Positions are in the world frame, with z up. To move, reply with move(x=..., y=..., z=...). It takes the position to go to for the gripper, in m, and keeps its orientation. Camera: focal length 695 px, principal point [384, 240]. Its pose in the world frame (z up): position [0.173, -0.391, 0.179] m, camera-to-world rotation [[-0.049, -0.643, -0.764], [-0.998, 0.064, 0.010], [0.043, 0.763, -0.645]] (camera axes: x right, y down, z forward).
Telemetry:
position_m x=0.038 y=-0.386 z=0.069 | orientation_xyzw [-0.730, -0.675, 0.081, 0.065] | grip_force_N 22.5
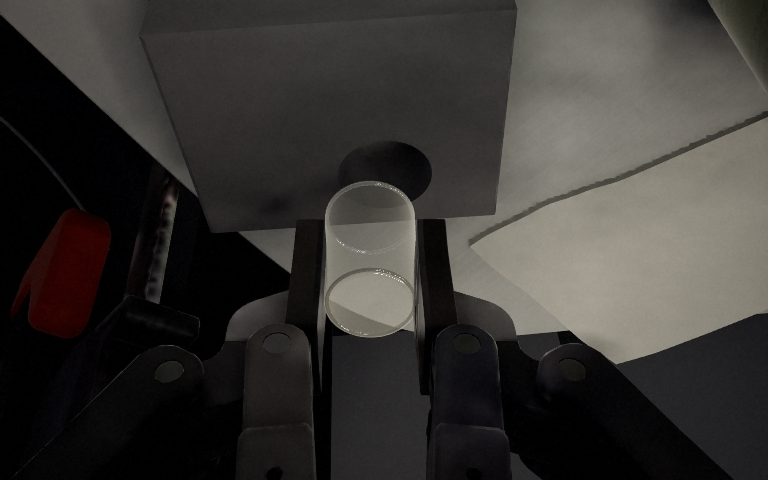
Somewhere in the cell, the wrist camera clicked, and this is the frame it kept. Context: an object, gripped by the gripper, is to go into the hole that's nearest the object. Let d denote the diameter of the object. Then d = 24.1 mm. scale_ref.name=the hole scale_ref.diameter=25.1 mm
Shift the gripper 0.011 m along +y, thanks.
move(x=0.038, y=-0.375, z=0.069)
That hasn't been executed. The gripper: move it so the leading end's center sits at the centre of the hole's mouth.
move(x=0.047, y=-0.391, z=0.062)
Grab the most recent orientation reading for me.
[-0.730, -0.675, 0.081, 0.065]
